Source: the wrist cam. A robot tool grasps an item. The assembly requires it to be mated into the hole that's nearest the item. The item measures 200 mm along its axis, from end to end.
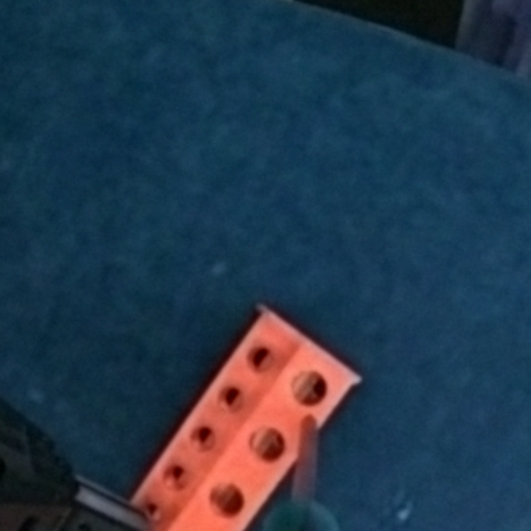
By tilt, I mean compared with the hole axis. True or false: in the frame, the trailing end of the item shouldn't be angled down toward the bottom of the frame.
True

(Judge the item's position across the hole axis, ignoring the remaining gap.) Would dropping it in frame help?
No

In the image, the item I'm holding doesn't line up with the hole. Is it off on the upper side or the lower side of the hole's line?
lower

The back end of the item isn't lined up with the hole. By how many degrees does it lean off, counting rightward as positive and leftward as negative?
+3.7°

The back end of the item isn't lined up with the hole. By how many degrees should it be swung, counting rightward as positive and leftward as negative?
-3.7°

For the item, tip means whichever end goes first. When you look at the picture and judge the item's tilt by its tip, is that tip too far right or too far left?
The tip is too far left.
